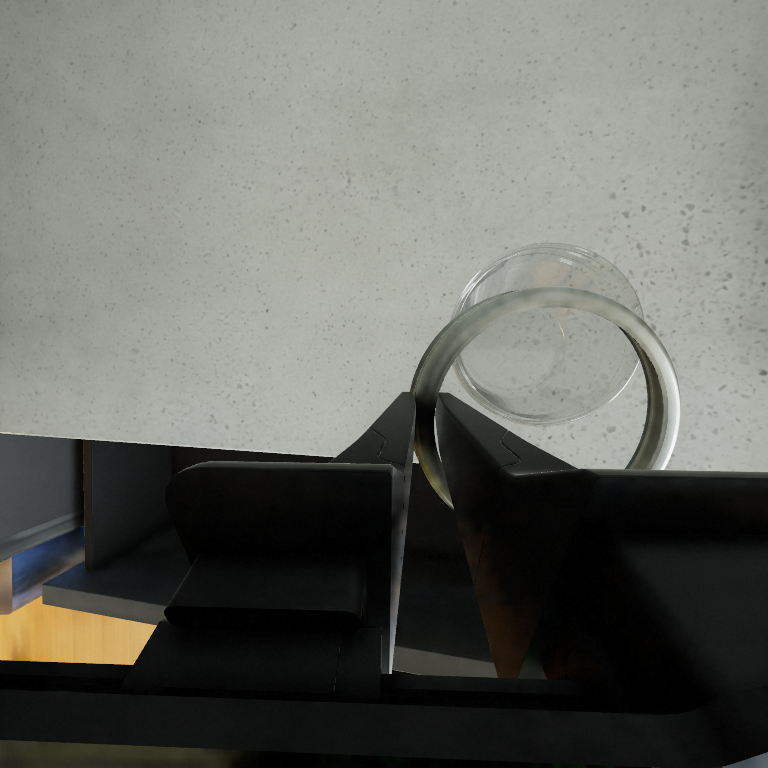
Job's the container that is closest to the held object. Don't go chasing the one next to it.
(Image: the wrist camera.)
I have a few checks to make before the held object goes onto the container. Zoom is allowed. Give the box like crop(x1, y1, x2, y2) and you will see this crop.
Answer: crop(298, 160, 768, 630)
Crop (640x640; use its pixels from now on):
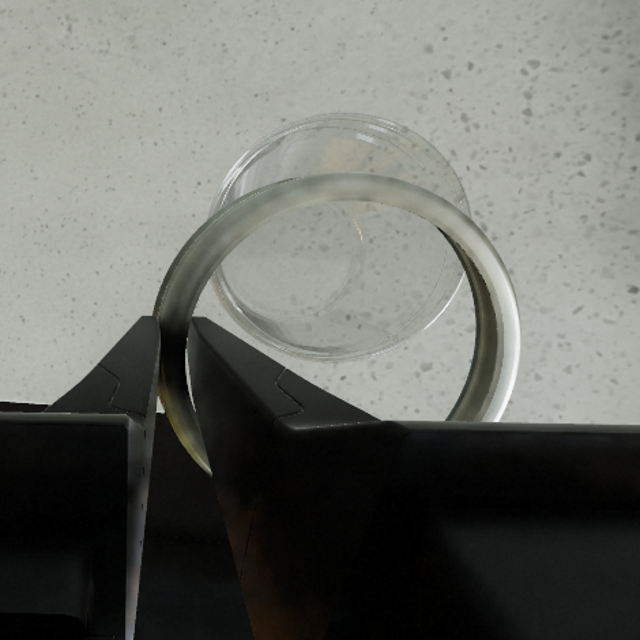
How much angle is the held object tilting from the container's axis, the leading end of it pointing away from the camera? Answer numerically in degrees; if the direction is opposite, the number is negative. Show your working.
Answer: Leading end at (312, 343)
10 mm back along its center line: (329, 352)
If it were straight, that would be at (324, 348)
The difference has a component of 5.3 px away from the camera
At about 4.23 px/mm, that's 5.3 / 4.23 = 1.3 mm
Its back end leans asin(1.3 / 10) = 7° that way, so its leading end points towards the camera
Answer: -7
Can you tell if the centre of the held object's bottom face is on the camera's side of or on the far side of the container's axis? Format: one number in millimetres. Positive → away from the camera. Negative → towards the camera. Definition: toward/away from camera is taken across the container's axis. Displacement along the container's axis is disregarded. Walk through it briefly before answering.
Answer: Leading end at (312, 343), container at (335, 238)
Gap along the axis ≈ 26.7 mm
Pushed straight on, it lands at (287, 332)
Its miss has a component of 46.1 px towards the camera
Scale that way ≈ 3.17 px/mm
Offset = 46.1 / 3.17 = 14.5 mm
Answer: -14.5
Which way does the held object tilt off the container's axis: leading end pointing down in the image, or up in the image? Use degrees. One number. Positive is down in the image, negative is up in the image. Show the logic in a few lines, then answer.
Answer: Leading end at (312, 343)
10 mm back along its center line: (329, 352)
If it were straight, that would be at (324, 348)
The difference has a component of 3.8 px down in the image
At about 3.95 px/mm, that's 3.8 / 3.95 = 1.0 mm
Its back end leans asin(1.0 / 10) = 6° that way, so its leading end points up in the image
Answer: -6
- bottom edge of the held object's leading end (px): (303, 494)
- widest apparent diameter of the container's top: 268 px
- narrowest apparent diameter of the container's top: 248 px
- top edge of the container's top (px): (338, 111)
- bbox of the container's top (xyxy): [209, 111, 474, 361]
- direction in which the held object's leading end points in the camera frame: [0.03, -0.14, 0.99]
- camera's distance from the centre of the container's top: 15.7 cm
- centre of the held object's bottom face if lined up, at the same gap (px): (372, 227)
